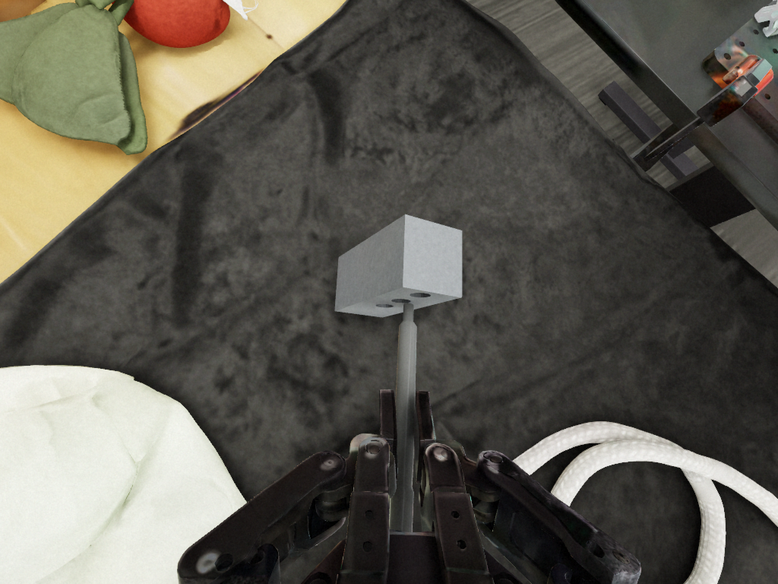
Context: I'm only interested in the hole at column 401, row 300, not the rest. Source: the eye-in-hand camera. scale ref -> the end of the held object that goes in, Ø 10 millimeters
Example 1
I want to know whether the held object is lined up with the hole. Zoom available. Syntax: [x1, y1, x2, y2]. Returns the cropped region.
[350, 270, 450, 370]
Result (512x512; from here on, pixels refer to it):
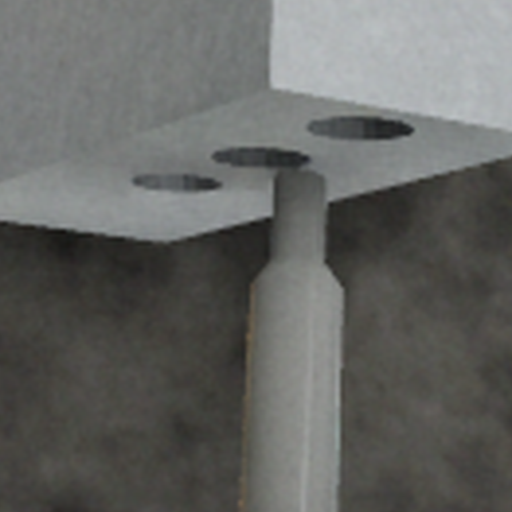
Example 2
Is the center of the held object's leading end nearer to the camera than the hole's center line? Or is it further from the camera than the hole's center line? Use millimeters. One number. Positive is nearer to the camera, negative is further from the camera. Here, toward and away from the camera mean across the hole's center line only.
-5.6
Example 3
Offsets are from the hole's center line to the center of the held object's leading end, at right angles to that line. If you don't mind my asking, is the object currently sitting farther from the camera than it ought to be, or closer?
farther
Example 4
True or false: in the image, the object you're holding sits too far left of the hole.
False
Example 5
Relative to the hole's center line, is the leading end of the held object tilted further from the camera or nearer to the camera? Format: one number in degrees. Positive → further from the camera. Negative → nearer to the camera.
14
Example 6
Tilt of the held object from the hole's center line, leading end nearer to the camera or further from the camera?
Further
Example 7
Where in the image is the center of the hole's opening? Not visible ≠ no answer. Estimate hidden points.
[261, 158]
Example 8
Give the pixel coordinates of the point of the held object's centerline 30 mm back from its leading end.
[290, 436]
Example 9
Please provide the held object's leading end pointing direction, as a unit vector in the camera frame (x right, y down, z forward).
[0.06, -0.89, 0.46]
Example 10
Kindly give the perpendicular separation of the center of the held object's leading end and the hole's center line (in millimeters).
7.2 mm
